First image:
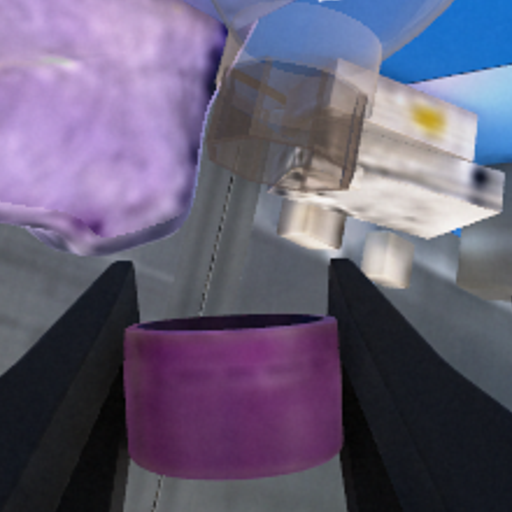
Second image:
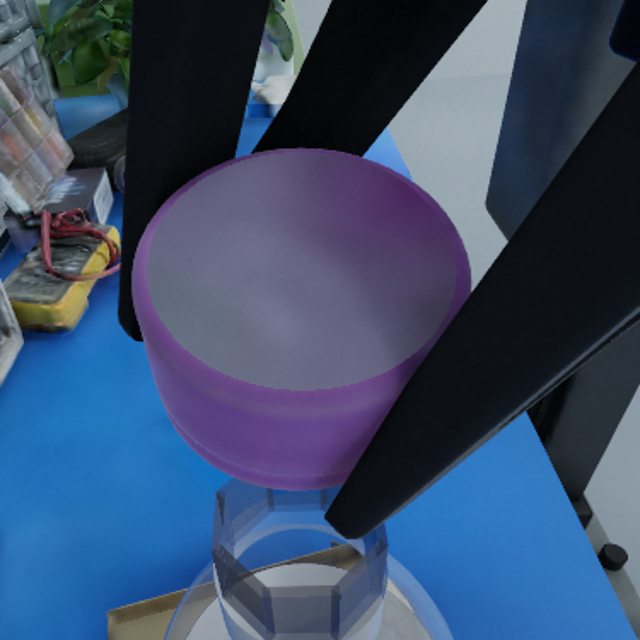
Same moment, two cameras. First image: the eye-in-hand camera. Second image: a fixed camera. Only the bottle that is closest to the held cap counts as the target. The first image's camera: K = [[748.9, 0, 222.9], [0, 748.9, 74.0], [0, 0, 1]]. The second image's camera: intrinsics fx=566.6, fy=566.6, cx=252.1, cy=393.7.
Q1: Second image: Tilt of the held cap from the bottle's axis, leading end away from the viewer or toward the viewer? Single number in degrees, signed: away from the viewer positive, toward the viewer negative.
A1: 19
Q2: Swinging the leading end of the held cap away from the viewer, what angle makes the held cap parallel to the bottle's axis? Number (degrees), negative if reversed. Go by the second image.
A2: -19
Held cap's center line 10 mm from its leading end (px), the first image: (233, 397)
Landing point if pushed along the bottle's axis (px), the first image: (266, 158)
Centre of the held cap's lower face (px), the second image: (294, 361)
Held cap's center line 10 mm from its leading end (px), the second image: (296, 306)
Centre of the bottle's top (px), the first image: (278, 166)
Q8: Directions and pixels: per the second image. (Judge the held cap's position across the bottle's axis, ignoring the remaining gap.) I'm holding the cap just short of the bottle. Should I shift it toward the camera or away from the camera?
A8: I should shift it toward the camera.
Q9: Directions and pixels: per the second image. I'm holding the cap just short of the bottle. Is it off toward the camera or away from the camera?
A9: It's off away from the camera.
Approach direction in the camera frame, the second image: [0.08, 0.73, 0.68]
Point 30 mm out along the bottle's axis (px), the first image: (236, 364)
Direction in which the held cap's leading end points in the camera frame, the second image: [0.04, 0.47, 0.88]
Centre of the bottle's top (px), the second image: (297, 517)
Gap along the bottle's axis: 24.8 mm
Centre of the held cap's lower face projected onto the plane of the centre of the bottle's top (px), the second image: (299, 497)
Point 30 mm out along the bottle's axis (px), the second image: (289, 343)
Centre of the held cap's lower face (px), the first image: (230, 321)
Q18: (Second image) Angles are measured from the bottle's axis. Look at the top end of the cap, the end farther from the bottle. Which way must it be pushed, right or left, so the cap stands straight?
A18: Left
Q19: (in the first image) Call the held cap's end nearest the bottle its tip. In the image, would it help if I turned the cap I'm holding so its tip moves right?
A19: Yes
